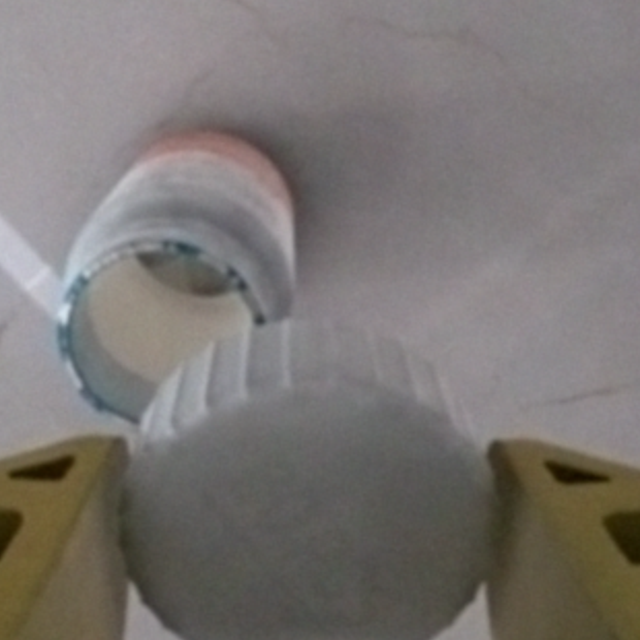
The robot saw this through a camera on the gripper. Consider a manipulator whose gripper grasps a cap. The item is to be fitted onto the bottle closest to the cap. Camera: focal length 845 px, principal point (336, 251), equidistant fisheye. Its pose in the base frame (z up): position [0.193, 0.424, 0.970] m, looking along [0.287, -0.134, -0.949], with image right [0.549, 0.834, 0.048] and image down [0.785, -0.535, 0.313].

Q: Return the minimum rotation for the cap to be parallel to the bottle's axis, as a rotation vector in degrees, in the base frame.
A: [0, 0, 0]
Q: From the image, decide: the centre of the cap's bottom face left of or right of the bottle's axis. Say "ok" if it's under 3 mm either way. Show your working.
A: Leading end at (306, 475), bottle at (161, 344)
Gap along the axis ≈ 38.8 mm
Pushed straight on, it lands at (302, 343)
Its miss has a component of 139.0 px right
Scale that way ≈ 6.13 px/mm
Offset = 139.0 / 6.13 = 22.7 mm
Answer: Right
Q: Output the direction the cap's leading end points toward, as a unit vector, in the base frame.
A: [0.00, -0.01, -1.00]
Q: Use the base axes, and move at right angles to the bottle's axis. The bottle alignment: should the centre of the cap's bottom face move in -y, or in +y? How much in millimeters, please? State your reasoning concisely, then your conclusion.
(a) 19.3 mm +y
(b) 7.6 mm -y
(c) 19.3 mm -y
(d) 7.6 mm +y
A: Move right ≈ -22.7 mm, along [0.70, 0.72, 0.00]
Move away from the camera ≈ 4.2 mm, along [0.72, -0.70, 0.00]
y: -22.7 × 0.72 + 4.2 × -0.7 = -19.3 mm
Answer: c
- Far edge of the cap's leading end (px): (279, 602)
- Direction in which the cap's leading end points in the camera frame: [-0.06, -0.31, 0.95]
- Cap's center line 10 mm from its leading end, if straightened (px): (308, 524)
